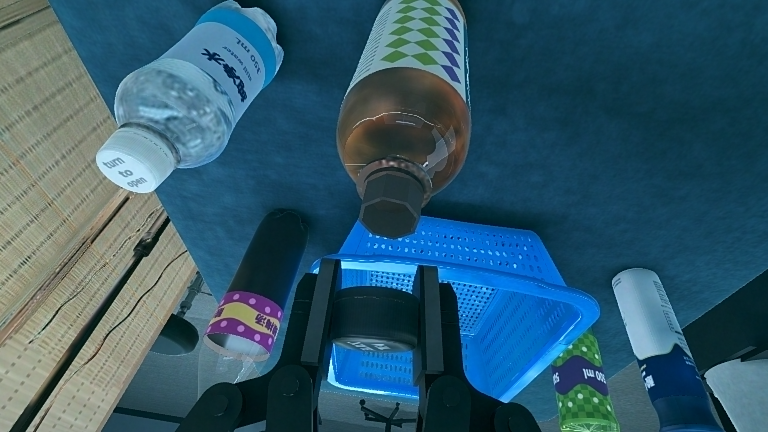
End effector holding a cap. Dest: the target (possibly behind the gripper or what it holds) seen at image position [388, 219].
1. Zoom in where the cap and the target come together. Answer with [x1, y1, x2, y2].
[250, 120, 510, 380]
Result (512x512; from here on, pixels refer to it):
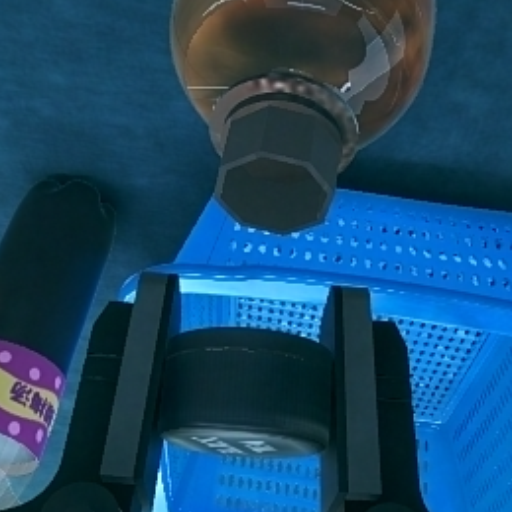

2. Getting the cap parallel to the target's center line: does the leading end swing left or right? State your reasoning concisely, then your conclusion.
Leading end at (249, 351)
10 mm back along its center line: (245, 408)
If it were straight, that would be at (241, 402)
The difference has a component of 5.2 px right
At about 5.8 px/mm, that's 5.2 / 5.8 = 0.9 mm
Its back end leans asin(0.9 / 10) = 5° that way, so its leading end points left
=> right

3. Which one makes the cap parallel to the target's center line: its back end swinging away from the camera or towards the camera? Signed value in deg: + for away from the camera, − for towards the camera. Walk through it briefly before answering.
Leading end at (249, 351)
10 mm back along its center line: (245, 408)
If it were straight, that would be at (241, 402)
The difference has a component of 6.3 px away from the camera
At about 2.61 px/mm, that's 6.3 / 2.61 = 2.4 mm
Its back end leans asin(2.4 / 10) = 14° that way, so its leading end points towards the camera
=> -14

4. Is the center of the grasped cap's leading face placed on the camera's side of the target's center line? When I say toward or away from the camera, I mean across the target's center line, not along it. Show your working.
Leading end at (249, 351), target at (272, 195)
Gap along the axis ≈ 29.6 mm
Pushed straight on, it lands at (270, 226)
Its miss has a component of 30.1 px away from the camera
Scale that way ≈ 3.2 px/mm
Offset = 30.1 / 3.2 = 9.4 mm
=> no
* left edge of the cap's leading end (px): (166, 344)
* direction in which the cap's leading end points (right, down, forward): [0.07, -0.88, 0.47]
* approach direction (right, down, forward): [0.13, -0.73, 0.67]
